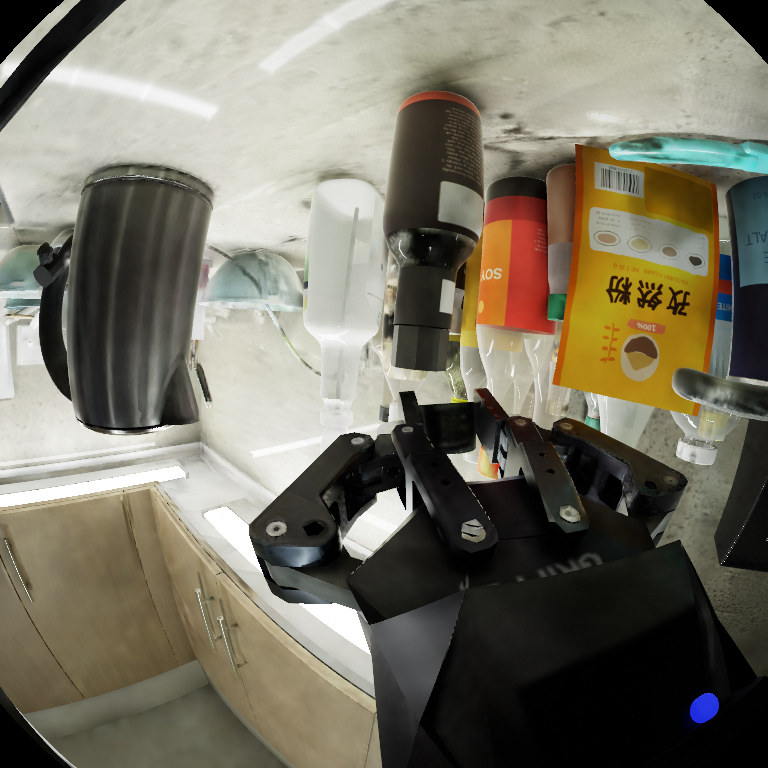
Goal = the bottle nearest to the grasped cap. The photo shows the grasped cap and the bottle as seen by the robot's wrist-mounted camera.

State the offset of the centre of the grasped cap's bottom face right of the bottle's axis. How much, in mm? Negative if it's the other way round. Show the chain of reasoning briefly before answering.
Leading end at (442, 403), bottle at (417, 367)
Gap along the axis ≈ 16.6 mm
Pushed straight on, it lands at (445, 371)
Its miss has a component of 27.9 px right
Scale that way ≈ 1.97 px/mm
Offset = 27.9 / 1.97 = 14.2 mm
Answer: 14.2
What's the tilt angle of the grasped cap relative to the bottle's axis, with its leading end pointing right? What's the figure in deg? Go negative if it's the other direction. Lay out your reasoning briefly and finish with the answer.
Leading end at (442, 403)
20 mm back along its center line: (444, 443)
If it were straight, that would be at (437, 441)
The difference has a component of 6.5 px right
At about 1.93 px/mm, that's 6.5 / 1.93 = 3.4 mm
Its rear end leans asin(3.4 / 20) = 10° that way, so its leading end points left
Answer: -10
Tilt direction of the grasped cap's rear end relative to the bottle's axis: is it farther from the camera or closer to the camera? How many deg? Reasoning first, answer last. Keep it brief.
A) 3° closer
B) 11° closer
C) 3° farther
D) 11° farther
Leading end at (442, 403)
20 mm back along its center line: (444, 443)
If it were straight, that would be at (437, 441)
The difference has a component of 2.1 px closer to the camera
At about 0.56 px/mm, that's 2.1 / 0.56 = 3.8 mm
Its rear end leans asin(3.8 / 20) = 11° that way, so its leading end points farther from the camera
Answer: B
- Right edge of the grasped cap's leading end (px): (475, 401)
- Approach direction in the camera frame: [0.08, -0.99, -0.14]
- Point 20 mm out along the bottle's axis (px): (414, 406)
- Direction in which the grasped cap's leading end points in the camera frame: [-0.06, -1.00, 0.08]
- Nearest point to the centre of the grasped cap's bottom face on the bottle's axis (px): (414, 399)
